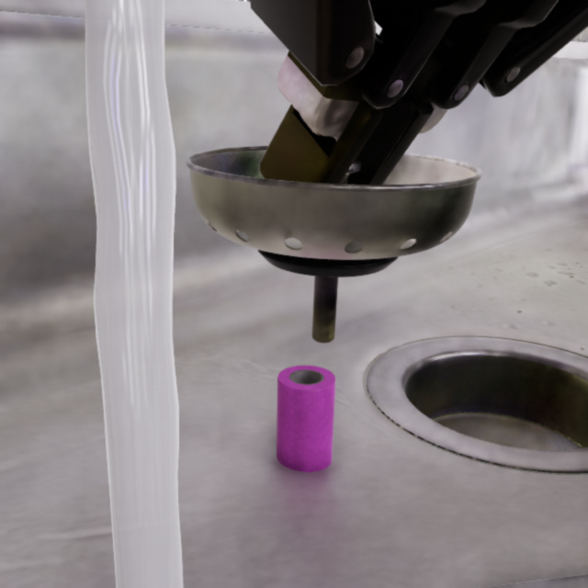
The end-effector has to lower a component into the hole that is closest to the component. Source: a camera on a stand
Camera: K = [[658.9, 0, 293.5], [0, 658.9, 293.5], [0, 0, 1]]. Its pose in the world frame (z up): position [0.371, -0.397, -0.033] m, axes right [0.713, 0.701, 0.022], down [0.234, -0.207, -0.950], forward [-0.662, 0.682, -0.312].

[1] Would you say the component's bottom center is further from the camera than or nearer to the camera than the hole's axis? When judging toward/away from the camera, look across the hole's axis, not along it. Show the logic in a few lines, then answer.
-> Bottom at (323, 340), hole at (306, 377)
Gap along the axis ≈ 10.0 mm
Pushed straight in, it lands at (321, 371)
Its miss has a component of 6.6 px further from the camera
Scale that way ≈ 1.44 px/mm
Offset = 6.6 / 1.44 = 4.6 mm
=> further
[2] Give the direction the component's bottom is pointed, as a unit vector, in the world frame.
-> [-0.01, 0.00, -1.00]
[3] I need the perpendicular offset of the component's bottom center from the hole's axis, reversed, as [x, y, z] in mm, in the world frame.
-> [-0.2, -6.4, 0.0]
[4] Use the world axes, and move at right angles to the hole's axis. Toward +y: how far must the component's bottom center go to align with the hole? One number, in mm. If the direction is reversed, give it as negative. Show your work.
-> Move to the right ≈ -4.4 mm, along [0.74, 0.67, 0.00]
Move further from the camera ≈ -4.6 mm, along [-0.67, 0.74, 0.00]
y: -4.4 × 0.67 + -4.6 × 0.74 = -6.4 mm
=> -6.4
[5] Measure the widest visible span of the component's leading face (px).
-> 23 px
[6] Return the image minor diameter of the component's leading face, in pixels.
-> 9 px
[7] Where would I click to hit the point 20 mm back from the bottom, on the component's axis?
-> (326, 275)
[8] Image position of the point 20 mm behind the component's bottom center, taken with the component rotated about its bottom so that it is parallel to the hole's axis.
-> (325, 275)
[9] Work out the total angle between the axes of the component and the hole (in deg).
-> 1 degree
